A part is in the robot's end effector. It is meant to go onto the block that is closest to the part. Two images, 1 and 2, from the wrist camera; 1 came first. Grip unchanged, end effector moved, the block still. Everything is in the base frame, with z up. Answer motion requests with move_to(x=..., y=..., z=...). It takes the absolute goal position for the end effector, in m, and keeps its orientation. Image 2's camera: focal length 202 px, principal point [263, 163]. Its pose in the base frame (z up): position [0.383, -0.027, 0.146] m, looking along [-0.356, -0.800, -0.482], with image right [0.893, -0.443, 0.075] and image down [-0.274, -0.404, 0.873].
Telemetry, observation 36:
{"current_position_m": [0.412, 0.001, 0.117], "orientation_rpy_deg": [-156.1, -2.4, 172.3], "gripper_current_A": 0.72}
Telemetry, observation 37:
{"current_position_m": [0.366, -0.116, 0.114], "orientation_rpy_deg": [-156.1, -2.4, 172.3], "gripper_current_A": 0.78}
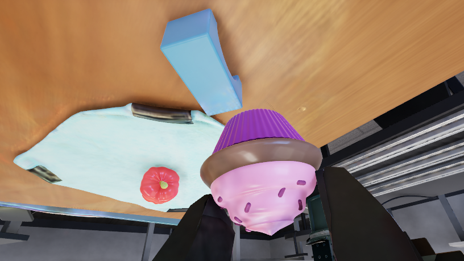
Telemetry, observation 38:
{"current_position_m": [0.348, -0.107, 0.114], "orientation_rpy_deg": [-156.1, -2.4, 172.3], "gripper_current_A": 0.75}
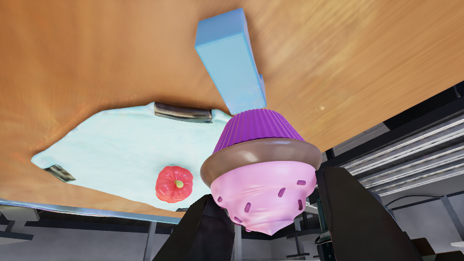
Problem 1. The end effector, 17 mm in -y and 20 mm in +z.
move_to(x=0.348, y=-0.124, z=0.134)

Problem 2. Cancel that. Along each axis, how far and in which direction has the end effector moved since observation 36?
[-0.064, -0.108, -0.003]
